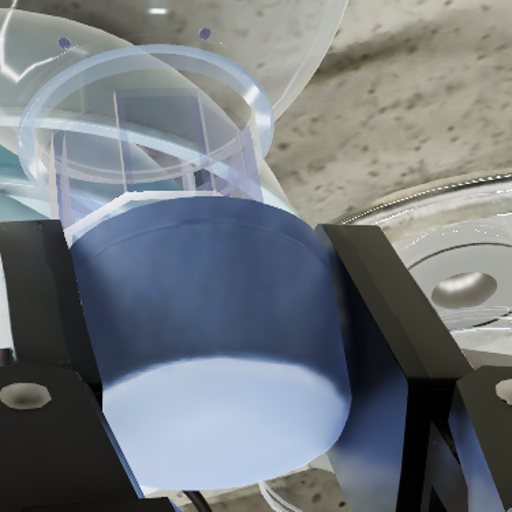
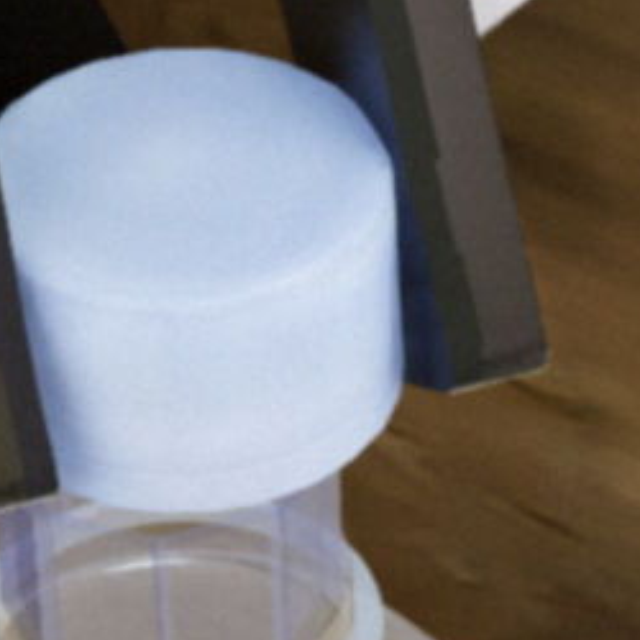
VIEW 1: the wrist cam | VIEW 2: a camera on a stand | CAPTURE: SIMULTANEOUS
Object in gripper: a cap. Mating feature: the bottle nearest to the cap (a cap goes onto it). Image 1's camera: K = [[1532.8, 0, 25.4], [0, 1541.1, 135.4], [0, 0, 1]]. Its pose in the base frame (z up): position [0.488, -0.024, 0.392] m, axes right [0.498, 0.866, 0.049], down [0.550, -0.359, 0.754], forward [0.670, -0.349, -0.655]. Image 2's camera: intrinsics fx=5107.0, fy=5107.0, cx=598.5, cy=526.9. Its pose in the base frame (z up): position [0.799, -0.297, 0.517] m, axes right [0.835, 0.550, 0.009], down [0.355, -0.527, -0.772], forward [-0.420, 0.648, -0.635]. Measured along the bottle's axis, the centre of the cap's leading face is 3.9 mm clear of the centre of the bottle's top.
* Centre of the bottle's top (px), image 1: [160, 256]
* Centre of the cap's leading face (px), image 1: [191, 277]
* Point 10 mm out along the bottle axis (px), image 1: [170, 331]
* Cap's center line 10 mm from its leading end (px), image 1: [200, 356]
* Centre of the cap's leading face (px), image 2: [191, 375]
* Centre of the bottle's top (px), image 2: [163, 438]
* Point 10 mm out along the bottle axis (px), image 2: [156, 326]
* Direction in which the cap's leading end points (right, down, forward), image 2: [0.00, 0.75, 0.66]
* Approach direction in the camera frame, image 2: [-0.01, 0.77, 0.64]
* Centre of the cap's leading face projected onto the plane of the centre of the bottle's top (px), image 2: [194, 418]
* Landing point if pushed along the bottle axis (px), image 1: [187, 248]

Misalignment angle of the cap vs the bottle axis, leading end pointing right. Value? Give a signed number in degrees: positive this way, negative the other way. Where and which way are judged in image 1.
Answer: +1.4

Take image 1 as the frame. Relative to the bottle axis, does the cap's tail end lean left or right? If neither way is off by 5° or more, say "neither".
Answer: neither

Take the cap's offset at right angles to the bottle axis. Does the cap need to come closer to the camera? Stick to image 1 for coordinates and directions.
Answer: No.

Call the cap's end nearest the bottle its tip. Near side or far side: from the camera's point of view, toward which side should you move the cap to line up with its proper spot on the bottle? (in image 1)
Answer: Far side

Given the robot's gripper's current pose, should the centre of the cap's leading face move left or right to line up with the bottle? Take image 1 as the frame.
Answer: Left

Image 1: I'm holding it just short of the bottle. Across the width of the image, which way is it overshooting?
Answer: To the right.

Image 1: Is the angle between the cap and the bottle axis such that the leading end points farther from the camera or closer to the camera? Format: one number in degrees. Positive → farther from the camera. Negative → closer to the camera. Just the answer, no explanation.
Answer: -1.5

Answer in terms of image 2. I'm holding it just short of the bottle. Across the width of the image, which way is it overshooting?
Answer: To the right.

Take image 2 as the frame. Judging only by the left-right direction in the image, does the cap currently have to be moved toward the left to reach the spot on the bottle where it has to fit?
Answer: Yes
